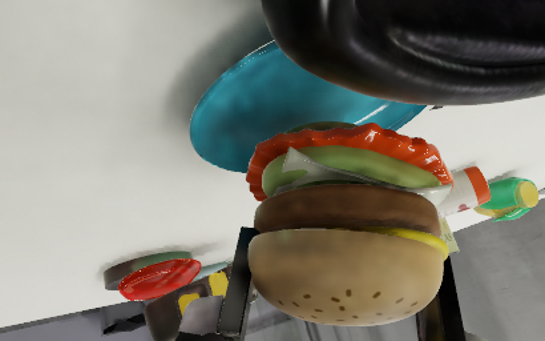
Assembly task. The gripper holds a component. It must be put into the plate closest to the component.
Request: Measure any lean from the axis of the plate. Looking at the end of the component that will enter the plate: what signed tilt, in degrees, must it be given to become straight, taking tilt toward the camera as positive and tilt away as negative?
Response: 10°
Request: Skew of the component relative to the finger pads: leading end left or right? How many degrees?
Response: Left, 3°
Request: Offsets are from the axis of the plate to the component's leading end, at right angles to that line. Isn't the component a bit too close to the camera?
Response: No
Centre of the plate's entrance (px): x=322, y=118
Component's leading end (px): x=330, y=149
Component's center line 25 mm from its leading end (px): x=329, y=207
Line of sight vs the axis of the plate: 63°
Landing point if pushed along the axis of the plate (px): x=324, y=133
